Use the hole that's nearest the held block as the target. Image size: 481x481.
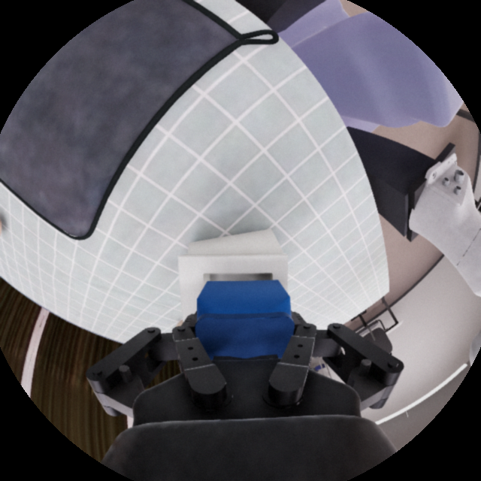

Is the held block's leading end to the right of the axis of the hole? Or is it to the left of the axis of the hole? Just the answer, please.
right
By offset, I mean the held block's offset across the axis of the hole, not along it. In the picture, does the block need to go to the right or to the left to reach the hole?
It needs to go to the left.
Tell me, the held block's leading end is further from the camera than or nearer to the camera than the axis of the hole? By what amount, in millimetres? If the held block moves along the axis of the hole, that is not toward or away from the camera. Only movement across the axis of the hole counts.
1.3 mm further
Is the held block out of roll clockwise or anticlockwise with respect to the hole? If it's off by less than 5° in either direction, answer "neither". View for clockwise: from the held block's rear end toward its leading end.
neither
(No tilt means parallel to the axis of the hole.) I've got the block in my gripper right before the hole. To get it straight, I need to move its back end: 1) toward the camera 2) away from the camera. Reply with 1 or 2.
1
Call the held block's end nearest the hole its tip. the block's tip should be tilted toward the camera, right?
no
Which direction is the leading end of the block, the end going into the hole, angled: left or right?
left
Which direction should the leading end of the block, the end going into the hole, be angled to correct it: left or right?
right
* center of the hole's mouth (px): (238, 306)
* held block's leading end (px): (243, 313)
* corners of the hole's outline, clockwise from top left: (203, 273), (272, 272), (271, 335), (207, 334)
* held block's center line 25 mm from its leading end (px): (243, 327)
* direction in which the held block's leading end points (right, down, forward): [0.00, -0.08, 1.00]
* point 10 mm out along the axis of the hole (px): (236, 310)
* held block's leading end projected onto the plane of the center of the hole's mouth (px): (243, 309)
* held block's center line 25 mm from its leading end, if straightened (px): (240, 325)
